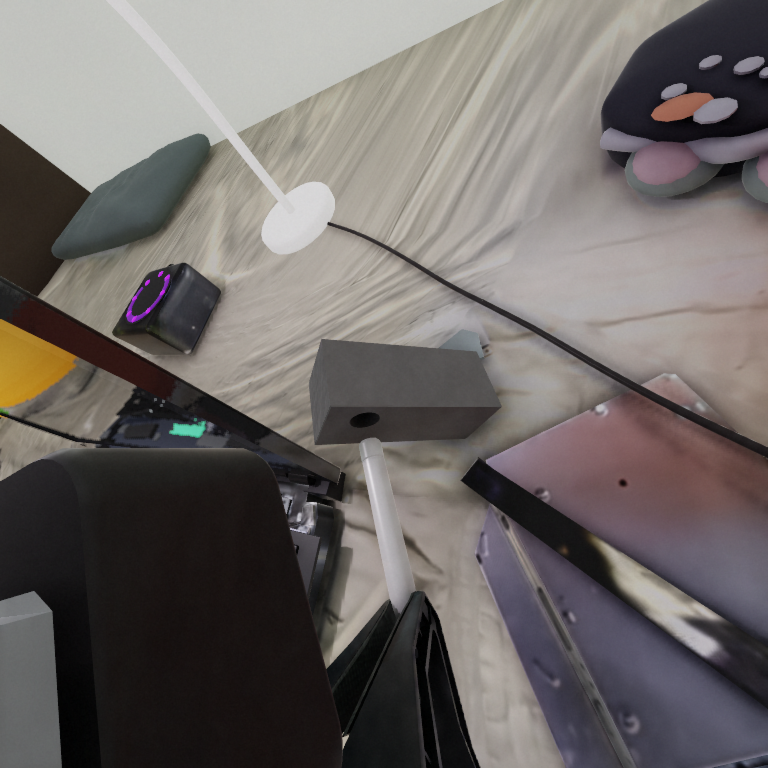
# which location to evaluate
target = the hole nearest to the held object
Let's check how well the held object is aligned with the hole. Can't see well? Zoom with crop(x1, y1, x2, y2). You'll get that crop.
crop(300, 400, 420, 520)
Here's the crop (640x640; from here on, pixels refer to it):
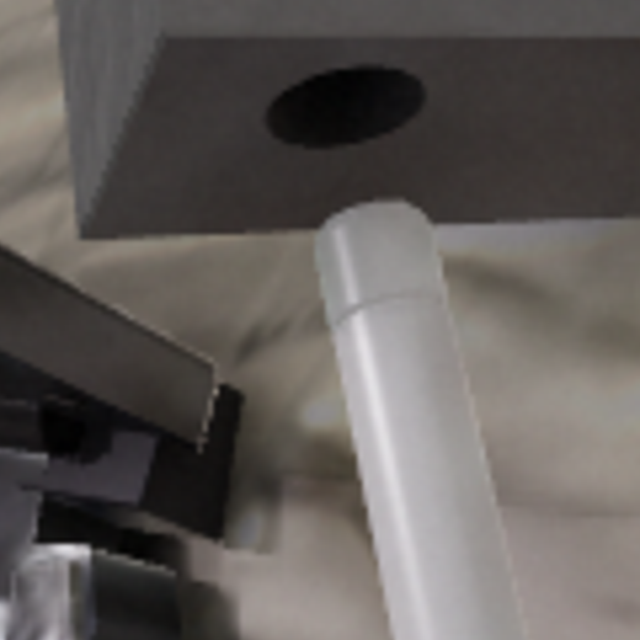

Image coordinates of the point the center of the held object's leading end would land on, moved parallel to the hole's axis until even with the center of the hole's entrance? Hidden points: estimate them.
(351, 132)

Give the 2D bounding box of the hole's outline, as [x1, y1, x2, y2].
[265, 66, 425, 147]

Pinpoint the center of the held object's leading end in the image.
(368, 219)

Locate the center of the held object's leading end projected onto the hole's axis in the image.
(363, 196)

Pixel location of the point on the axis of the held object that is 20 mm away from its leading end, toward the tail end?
(416, 437)

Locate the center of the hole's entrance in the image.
(345, 108)

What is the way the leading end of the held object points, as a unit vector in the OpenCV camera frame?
[-0.22, -0.82, 0.52]

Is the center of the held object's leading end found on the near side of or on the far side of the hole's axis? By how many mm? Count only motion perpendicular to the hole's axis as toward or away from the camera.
Far side, 5.0 mm

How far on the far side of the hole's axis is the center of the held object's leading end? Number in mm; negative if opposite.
5.0

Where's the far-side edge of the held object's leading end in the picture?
(372, 241)

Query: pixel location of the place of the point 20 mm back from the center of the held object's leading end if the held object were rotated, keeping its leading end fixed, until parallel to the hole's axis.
(411, 437)
